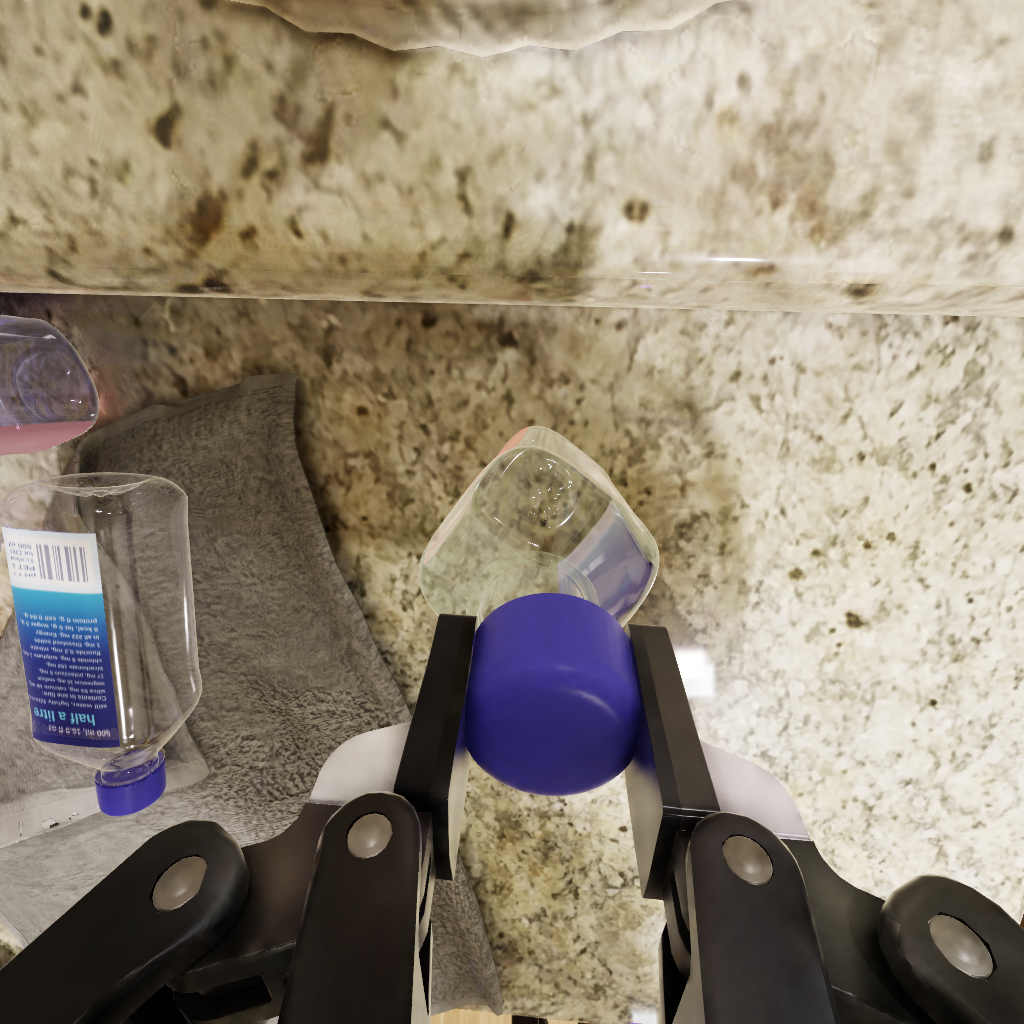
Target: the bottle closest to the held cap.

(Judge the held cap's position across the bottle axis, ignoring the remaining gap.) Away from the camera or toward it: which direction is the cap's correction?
Away from the camera.
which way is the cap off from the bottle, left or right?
right
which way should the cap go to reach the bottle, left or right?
left
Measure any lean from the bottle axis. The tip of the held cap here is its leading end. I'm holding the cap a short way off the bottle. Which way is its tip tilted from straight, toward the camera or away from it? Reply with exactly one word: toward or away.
toward
